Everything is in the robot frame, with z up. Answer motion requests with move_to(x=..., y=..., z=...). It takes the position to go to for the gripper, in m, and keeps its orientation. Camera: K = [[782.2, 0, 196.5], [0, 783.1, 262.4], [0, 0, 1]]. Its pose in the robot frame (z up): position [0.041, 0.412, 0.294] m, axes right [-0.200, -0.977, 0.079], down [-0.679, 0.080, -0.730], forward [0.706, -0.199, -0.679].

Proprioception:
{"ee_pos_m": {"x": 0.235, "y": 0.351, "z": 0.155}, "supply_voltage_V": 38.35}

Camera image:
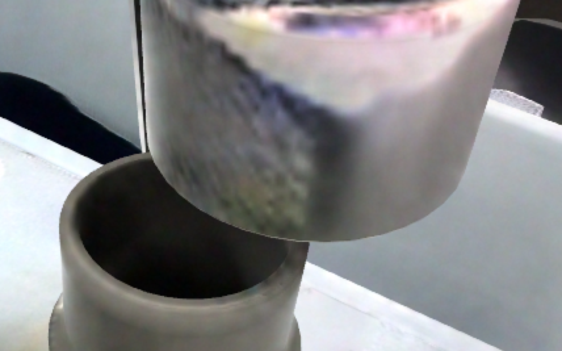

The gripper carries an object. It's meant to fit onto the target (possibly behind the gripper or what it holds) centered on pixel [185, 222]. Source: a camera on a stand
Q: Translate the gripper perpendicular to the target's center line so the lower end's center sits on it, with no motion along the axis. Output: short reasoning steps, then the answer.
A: Now at {"x": 0.235, "y": 0.351, "z": 0.155}
Move by {"x": 0.000, "y": 0.023, "z": 0.000}
x: 0.235 + 0.000 = 0.235
y: 0.351 + 0.023 = 0.374
z: 0.155 + 0.000 = 0.155
Answer: move_to(x=0.235, y=0.374, z=0.155)
